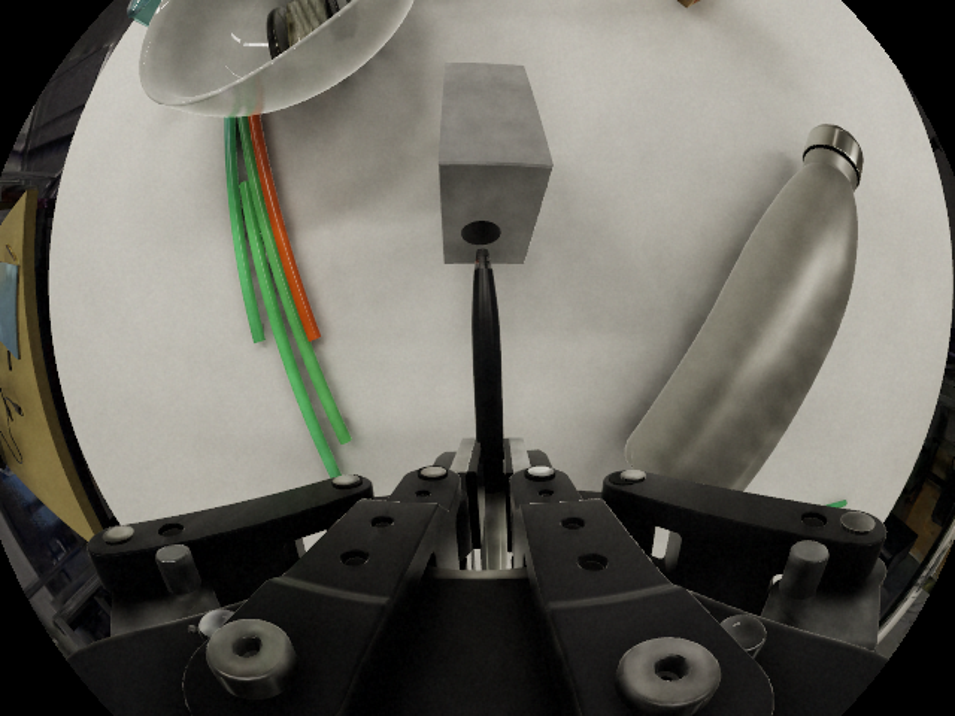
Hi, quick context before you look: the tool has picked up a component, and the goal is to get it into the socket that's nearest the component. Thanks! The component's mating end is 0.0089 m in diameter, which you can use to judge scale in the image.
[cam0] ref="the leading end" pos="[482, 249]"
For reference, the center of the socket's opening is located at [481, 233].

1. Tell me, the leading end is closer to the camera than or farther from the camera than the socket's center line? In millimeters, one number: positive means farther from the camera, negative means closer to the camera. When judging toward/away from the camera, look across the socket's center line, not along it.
4
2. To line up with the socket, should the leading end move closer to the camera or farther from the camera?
Closer
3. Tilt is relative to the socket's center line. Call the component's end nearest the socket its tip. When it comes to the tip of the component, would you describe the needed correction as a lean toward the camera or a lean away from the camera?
Away
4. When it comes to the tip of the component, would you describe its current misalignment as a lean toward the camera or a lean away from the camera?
Toward
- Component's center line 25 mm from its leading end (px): [485, 328]
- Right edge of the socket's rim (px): [501, 232]
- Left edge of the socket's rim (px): [461, 234]
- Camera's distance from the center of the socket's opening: 11.0 cm
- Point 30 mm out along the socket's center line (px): [485, 321]
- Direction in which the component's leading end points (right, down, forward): [-0.04, -1.00, -0.06]
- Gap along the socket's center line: 3 mm
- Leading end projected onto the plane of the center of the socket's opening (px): [481, 241]
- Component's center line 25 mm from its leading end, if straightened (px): [485, 321]
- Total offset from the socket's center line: 4 mm
